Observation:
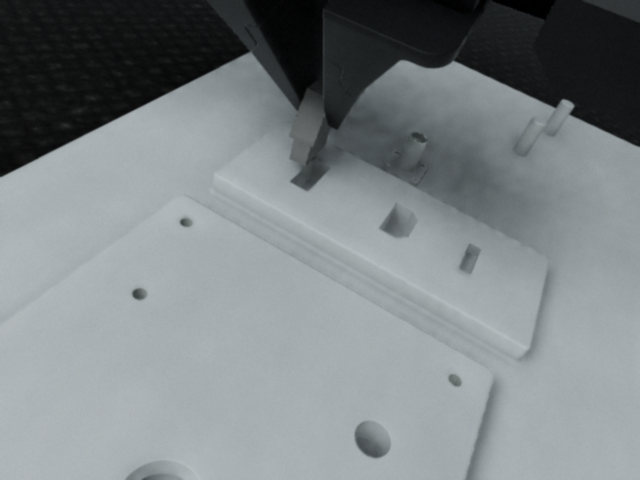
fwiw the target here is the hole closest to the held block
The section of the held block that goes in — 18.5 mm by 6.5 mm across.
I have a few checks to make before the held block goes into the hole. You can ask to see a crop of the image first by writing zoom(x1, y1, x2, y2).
zoom(240, 80, 390, 230)
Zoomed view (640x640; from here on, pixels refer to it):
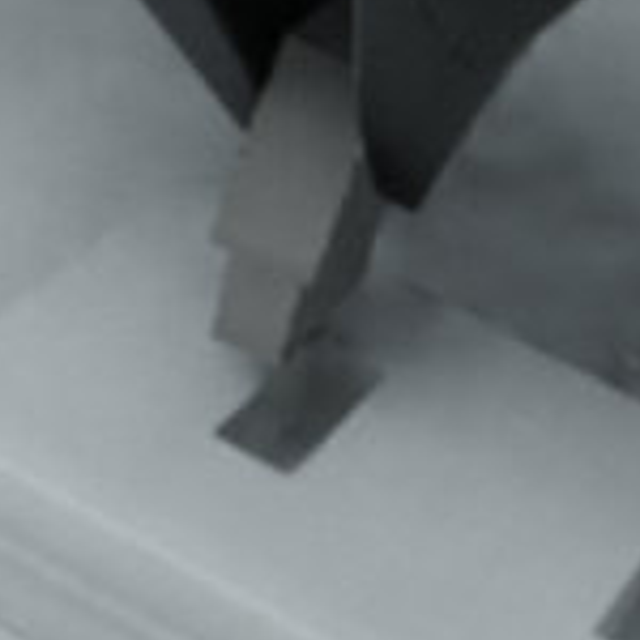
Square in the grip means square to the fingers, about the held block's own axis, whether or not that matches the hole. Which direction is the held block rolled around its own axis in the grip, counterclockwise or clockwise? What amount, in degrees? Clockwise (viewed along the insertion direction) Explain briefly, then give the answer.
Across its leading end, its midline runs from [257, 289] to [323, 320]
Square in the fingers, that would run from [257, 288] to [323, 320]
So it's rolled about 2° counterclockwise
Answer: Counterclockwise, 2 degrees
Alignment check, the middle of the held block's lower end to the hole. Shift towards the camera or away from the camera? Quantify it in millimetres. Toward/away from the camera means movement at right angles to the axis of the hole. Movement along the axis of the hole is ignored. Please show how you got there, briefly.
Leading end at [290, 304], hole at [304, 401]
Gap along the axis ≈ 5.6 mm
Pushed straight in, it lands at [275, 356]
Its miss has a component of 35.1 px away from the camera
Scale that way ≈ 6.68 px/mm
Offset = 35.1 / 6.68 = 5.3 mm
Answer: Towards, 5.3 mm
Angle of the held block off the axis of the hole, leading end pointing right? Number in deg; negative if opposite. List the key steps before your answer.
Leading end at [290, 304]
20 mm back along its center line: [344, 101]
If it were straight, that would be at [349, 102]
The difference has a component of 5.4 px left
At about 12.5 px/mm, that's 5.4 / 12.5 = 0.4 mm
Its rear end leans asin(0.4 / 20) = 1° that way, so its leading end points right
Answer: +1
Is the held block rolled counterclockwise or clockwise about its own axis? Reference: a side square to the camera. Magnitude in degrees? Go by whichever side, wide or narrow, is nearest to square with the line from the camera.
Clockwise, 17 degrees
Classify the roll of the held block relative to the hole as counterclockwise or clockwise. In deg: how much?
Counterclockwise, 3 degrees
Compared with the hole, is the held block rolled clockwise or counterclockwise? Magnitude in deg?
Counterclockwise, 3 degrees
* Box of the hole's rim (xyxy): [211, 334, 390, 475]
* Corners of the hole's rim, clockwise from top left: [211, 432], [317, 334], [390, 373], [289, 475]
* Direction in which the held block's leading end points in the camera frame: [-0.23, 0.70, 0.67]
